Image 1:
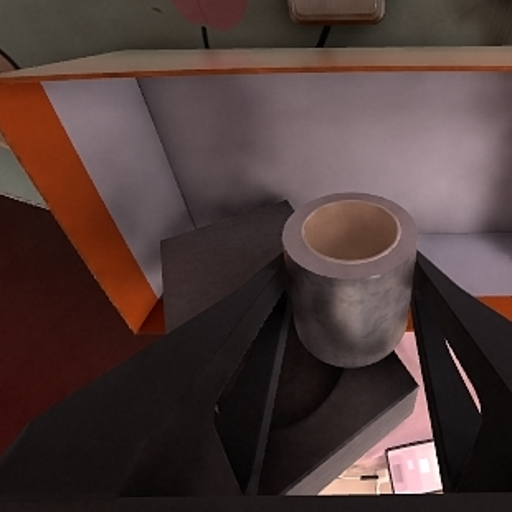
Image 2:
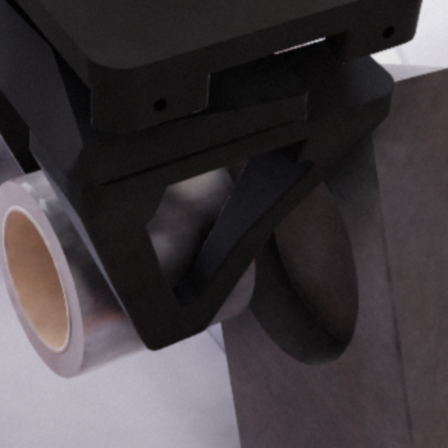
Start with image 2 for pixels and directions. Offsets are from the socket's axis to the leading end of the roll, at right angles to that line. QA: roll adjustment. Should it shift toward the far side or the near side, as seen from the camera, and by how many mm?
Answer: Near side, 27 mm
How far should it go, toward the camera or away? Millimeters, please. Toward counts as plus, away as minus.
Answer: +27 mm
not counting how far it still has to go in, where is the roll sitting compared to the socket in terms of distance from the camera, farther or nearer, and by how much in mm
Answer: farther, 27 mm
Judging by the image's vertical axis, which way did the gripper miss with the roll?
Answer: Up
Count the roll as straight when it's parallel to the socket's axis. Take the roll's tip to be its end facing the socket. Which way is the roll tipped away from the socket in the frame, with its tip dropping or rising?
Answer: rising
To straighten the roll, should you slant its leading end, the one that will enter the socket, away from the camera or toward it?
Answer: away
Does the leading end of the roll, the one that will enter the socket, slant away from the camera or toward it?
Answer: toward
